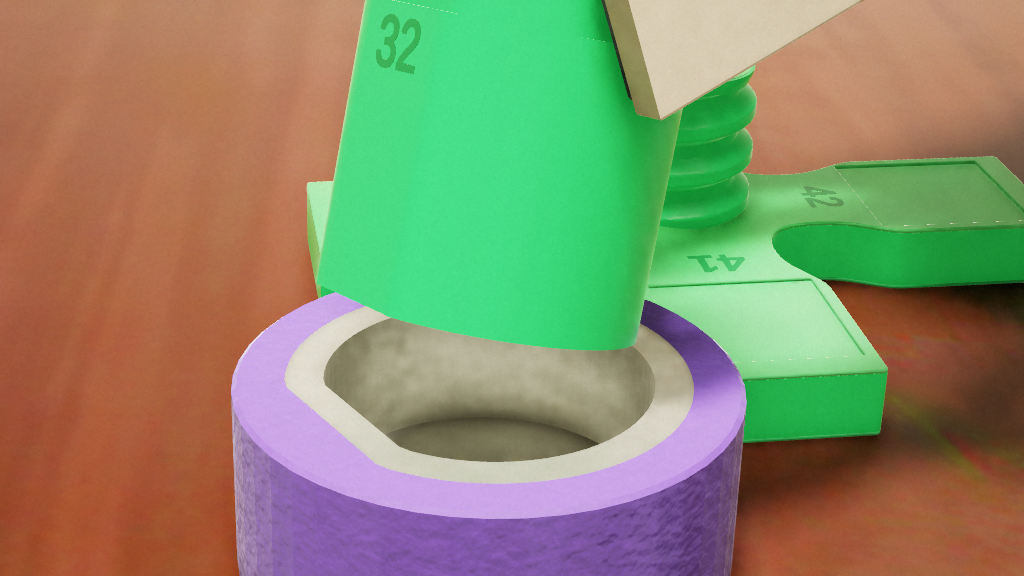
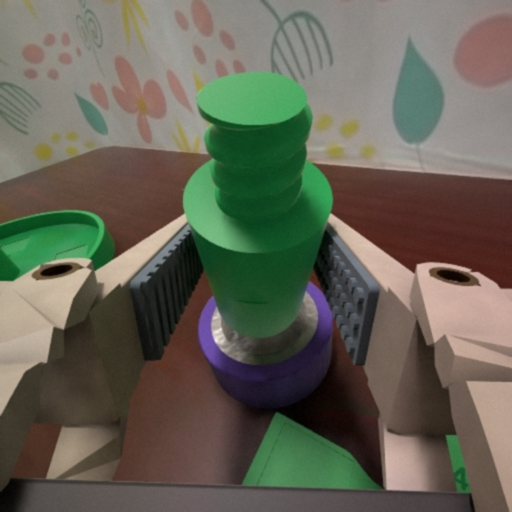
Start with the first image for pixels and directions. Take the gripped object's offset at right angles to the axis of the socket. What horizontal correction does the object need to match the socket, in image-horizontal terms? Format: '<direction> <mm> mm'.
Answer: right 2 mm
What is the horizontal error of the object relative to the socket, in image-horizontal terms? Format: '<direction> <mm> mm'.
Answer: left 2 mm
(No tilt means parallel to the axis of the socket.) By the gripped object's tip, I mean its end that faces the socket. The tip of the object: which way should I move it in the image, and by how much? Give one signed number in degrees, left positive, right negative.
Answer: -9°
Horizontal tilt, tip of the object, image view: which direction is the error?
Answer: Left
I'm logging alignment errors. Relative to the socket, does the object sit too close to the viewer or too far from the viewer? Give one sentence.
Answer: It sits too close to the viewer.
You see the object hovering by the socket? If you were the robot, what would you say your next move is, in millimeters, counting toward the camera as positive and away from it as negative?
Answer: -3 mm
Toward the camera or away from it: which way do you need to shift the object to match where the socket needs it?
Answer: Away
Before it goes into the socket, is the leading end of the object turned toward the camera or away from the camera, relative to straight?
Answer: toward
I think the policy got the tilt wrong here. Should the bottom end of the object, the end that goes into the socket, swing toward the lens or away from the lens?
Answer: away
